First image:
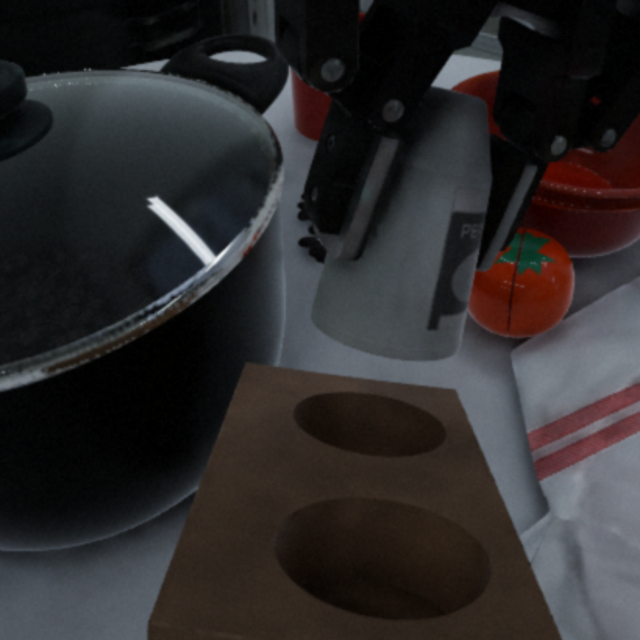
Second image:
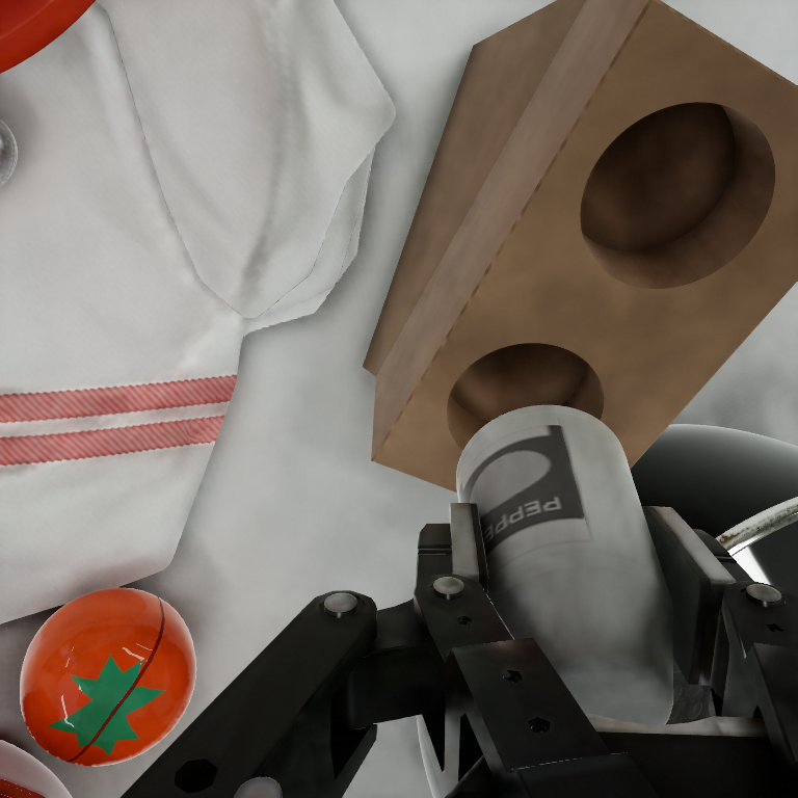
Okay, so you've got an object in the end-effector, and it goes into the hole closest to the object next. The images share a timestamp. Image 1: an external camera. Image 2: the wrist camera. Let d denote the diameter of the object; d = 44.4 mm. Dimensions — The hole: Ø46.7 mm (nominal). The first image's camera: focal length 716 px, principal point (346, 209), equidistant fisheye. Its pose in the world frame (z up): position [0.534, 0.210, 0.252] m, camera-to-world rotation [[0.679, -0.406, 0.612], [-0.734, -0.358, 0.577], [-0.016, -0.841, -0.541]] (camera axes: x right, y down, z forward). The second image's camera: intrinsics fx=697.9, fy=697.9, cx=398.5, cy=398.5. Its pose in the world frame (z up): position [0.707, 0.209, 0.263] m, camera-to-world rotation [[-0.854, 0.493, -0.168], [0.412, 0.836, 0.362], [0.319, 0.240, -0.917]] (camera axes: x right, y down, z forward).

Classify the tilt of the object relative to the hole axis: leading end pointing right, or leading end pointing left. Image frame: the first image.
Left
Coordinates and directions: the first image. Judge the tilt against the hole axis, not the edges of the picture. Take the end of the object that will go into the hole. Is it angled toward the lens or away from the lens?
Away from the lens
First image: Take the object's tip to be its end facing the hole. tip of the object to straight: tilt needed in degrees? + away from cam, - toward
-3°
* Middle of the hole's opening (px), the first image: (370, 421)
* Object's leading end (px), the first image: (385, 330)
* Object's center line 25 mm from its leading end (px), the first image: (404, 248)
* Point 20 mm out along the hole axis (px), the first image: (380, 360)
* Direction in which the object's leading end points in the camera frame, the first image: [-0.20, 0.96, 0.17]
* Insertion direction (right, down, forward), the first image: [-0.14, 0.98, 0.12]
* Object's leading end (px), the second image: (540, 476)
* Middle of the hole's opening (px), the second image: (524, 410)
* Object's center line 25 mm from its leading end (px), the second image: (554, 540)
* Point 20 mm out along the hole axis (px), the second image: (534, 453)
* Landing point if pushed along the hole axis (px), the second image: (524, 411)
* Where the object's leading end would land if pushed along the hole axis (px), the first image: (369, 421)
